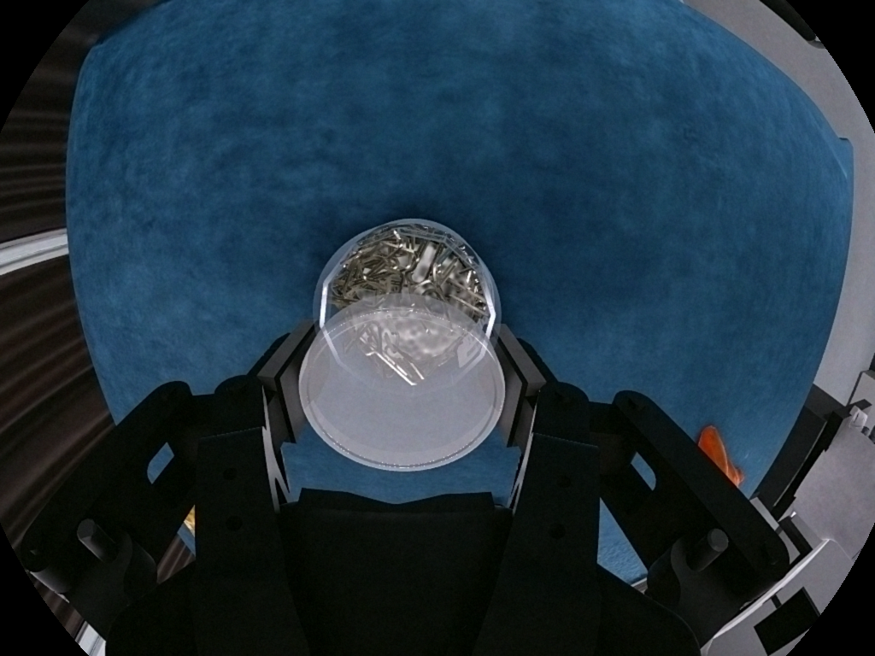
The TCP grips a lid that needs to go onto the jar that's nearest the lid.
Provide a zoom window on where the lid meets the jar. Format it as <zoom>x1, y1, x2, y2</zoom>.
<zoom>180, 60, 620, 500</zoom>
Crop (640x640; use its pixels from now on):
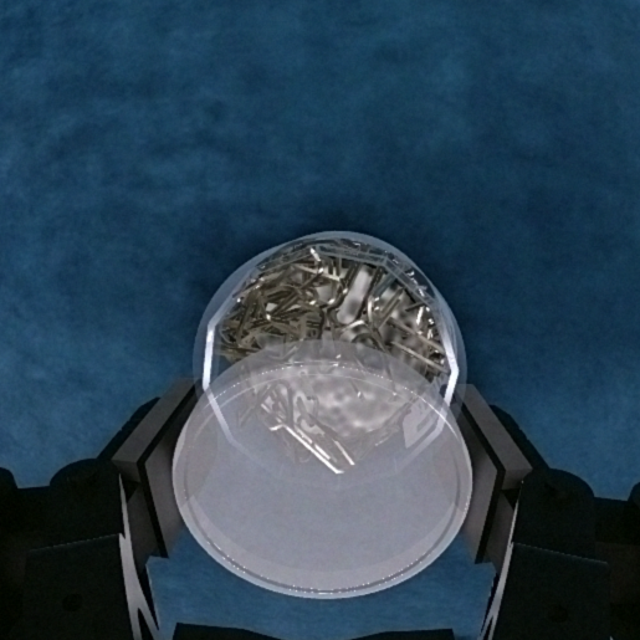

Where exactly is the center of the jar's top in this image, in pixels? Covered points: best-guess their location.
(327, 378)

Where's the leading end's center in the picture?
(322, 474)

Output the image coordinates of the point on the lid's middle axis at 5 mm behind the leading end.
(321, 490)

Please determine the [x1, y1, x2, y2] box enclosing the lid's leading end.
[183, 340, 463, 570]

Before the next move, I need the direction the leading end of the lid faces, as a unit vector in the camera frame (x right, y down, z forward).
[-0.06, -0.43, 0.90]

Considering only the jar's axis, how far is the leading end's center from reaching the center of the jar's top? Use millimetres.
4 mm

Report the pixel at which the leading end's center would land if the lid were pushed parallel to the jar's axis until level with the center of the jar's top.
(324, 463)

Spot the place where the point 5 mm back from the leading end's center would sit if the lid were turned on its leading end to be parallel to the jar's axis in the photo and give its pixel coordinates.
(320, 488)

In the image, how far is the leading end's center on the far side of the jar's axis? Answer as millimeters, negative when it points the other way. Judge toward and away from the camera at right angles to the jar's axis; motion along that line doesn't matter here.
19

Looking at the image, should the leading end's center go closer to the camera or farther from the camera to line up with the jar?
closer

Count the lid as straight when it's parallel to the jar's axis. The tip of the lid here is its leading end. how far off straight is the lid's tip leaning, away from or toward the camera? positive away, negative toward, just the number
-4°

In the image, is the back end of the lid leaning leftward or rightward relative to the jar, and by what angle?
Rightward, 4°
